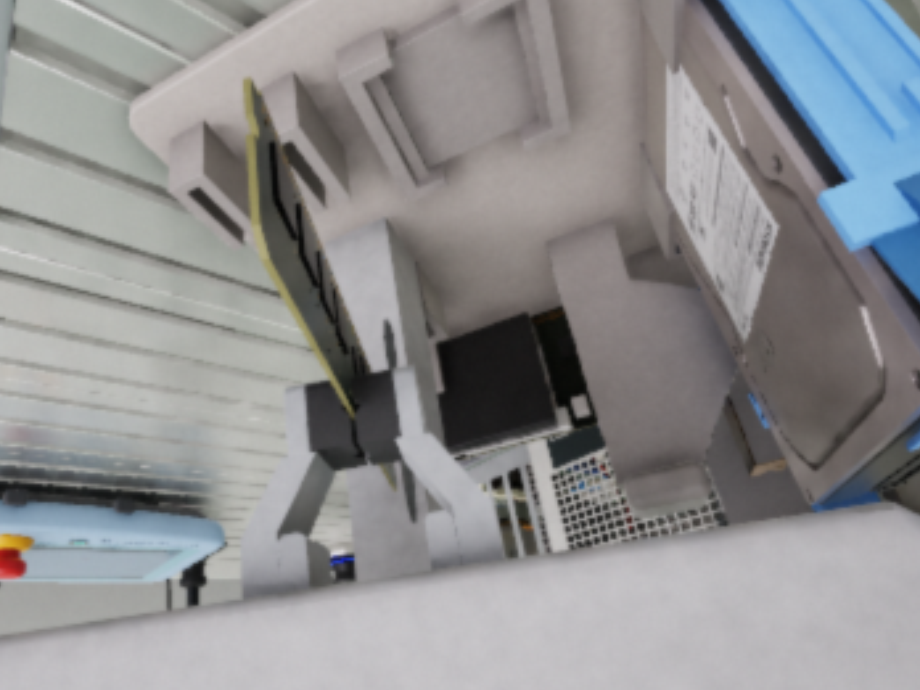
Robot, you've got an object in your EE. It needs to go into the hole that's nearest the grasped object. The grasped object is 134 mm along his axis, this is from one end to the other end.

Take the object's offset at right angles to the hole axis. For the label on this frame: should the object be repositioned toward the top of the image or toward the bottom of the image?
Bottom

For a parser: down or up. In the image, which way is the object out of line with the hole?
up

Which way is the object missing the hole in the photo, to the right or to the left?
It's missing it to the left.

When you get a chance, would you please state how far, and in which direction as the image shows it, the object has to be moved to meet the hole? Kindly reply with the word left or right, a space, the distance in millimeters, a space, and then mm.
right 3.3 mm

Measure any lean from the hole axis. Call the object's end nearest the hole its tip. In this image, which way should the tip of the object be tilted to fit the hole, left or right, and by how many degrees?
Right, 16 degrees
